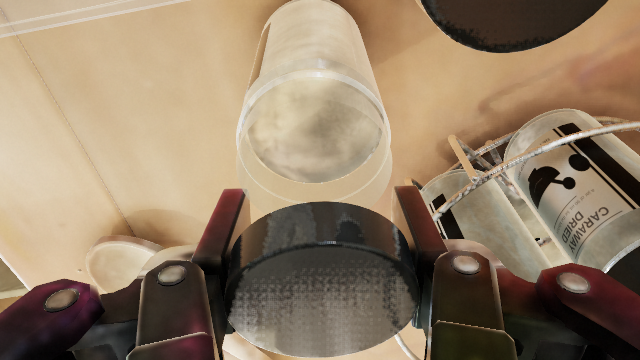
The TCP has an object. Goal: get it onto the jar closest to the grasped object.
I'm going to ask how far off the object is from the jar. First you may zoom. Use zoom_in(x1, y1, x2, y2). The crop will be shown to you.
zoom_in(170, 10, 520, 360)
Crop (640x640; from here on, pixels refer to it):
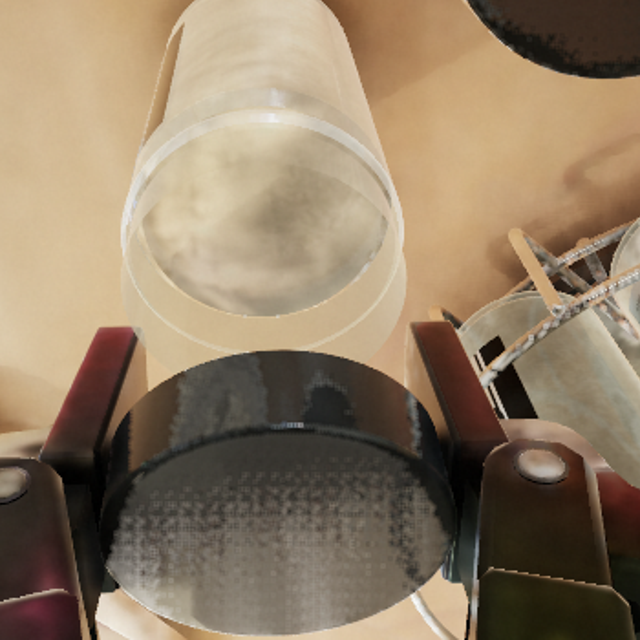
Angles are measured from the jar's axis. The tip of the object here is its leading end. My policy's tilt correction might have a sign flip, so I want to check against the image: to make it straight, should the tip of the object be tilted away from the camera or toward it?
The tip should be tilted away from the camera.
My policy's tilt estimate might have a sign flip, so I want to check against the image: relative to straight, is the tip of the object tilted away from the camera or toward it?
The tip is tilted toward the camera.
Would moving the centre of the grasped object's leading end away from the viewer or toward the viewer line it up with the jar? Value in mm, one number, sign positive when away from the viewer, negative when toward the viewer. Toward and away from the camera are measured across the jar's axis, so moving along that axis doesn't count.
-18
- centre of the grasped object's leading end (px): [274, 468]
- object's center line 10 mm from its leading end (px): [278, 531]
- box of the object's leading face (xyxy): [108, 348, 438, 561]
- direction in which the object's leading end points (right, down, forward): [-0.05, -0.64, 0.77]
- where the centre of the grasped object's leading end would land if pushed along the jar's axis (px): [271, 393]
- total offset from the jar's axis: 18 mm
